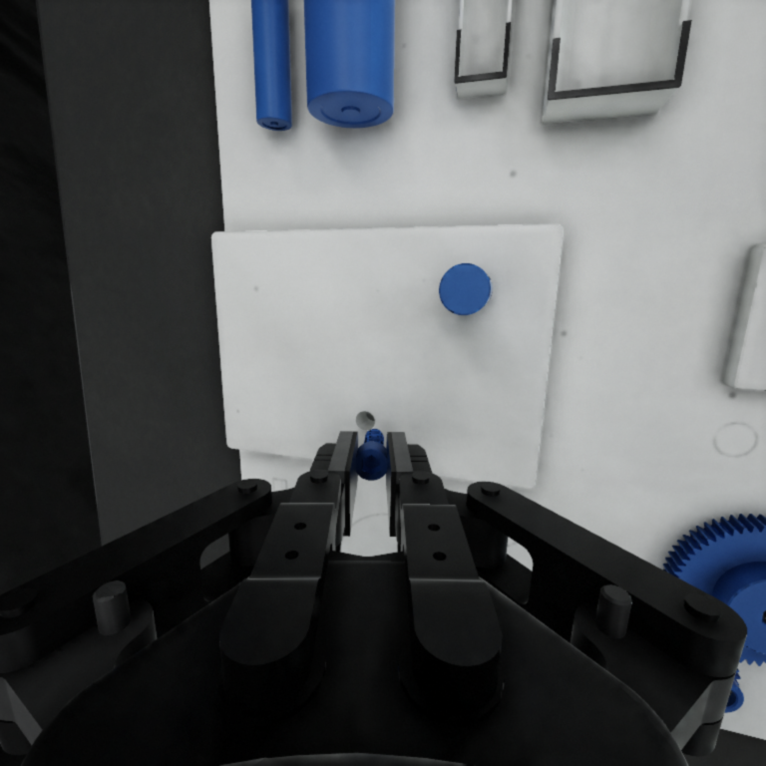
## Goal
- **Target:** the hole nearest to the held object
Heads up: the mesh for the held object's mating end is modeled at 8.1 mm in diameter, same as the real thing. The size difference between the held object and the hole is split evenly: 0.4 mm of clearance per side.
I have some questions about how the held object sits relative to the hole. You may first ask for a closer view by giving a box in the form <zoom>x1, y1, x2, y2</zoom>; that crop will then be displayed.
<zoom>320, 390, 430, 500</zoom>
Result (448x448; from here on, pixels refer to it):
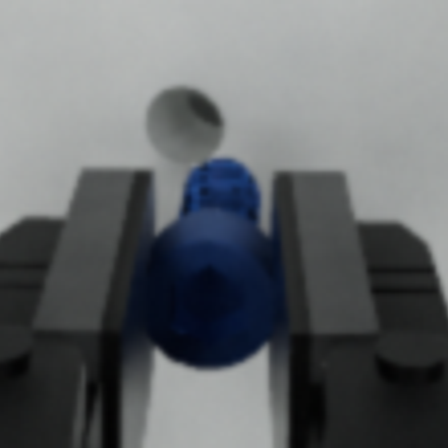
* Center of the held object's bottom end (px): (222, 193)
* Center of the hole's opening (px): (183, 126)
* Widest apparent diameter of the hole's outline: 80 px
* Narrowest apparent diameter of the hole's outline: 72 px
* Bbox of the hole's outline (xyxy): [146, 88, 221, 165]
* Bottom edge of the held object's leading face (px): (222, 230)
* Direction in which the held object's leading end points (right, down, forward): [0.02, -0.23, 0.97]
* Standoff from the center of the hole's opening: 9 mm
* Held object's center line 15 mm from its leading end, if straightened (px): (178, 246)
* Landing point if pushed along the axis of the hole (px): (245, 166)
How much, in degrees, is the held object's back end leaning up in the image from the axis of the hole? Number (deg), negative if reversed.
0
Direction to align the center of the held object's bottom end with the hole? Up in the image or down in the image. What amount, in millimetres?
4 mm up
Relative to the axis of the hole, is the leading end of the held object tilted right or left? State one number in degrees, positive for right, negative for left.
-14
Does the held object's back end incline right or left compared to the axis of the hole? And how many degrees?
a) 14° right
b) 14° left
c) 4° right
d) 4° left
a
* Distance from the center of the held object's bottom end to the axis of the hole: 8 mm
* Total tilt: 14°
